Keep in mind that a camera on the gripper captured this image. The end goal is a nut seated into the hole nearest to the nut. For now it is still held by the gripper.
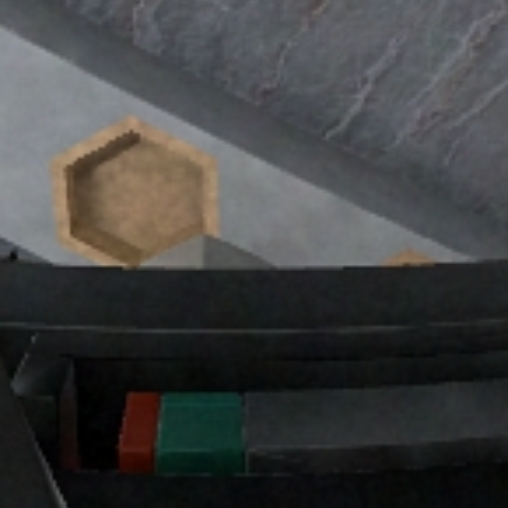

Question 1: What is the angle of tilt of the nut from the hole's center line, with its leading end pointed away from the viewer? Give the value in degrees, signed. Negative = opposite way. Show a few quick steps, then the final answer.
Leading end at [206, 305]
10 mm back along its center line: [206, 342]
If it were straight, that would be at [205, 344]
The difference has a component of 1.8 px toward the viewer
At about 5.45 px/mm, that's 1.8 / 5.45 = 0.3 mm
Its rear end leans asin(0.3 / 10) = 2° that way, so its leading end points away from the viewer
=> 2
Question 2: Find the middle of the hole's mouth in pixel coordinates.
[135, 203]
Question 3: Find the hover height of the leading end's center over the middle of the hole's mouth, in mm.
30.3
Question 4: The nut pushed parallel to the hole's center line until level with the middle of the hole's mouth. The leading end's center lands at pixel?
[208, 213]
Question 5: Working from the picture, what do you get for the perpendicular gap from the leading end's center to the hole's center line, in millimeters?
13.5
